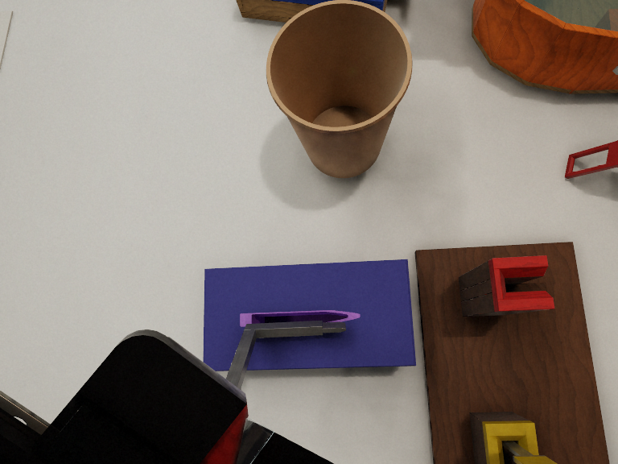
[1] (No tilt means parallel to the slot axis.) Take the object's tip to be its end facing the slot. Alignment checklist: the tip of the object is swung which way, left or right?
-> left
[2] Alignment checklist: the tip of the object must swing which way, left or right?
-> right
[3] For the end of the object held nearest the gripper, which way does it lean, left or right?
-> right
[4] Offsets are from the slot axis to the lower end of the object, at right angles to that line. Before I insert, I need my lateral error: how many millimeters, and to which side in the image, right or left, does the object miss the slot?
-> 0.9 mm, left
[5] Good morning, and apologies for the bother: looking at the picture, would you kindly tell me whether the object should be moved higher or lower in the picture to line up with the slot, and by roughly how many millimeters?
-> Higher, by 4.2 mm
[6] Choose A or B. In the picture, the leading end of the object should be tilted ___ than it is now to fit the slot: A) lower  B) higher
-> A
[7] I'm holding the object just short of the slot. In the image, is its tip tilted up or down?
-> Up
